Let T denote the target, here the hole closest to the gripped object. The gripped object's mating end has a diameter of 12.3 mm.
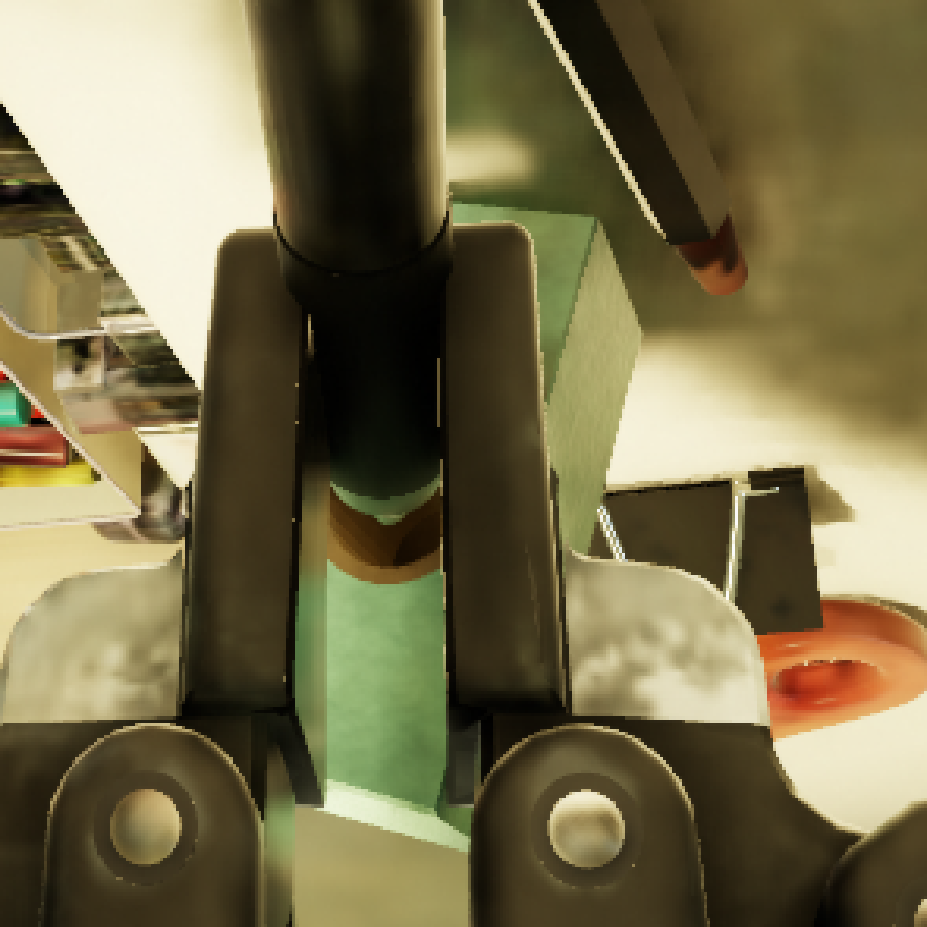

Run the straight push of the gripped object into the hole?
No. Tilt the gripped object's back end 15° left and 7° down in the image, pivoting on its leading end. Move the gripped object 2 mm up in the image. Then push it straight in.
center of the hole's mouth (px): (394, 498)
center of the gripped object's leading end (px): (390, 512)
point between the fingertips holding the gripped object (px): (374, 296)
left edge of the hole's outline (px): (326, 507)
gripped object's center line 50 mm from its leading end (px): (355, 143)
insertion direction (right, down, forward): [0.34, 0.43, 0.83]
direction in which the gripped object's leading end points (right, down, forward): [0.09, 0.56, 0.82]
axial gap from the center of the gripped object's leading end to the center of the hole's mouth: 3 mm
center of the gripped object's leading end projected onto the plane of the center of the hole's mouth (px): (398, 522)
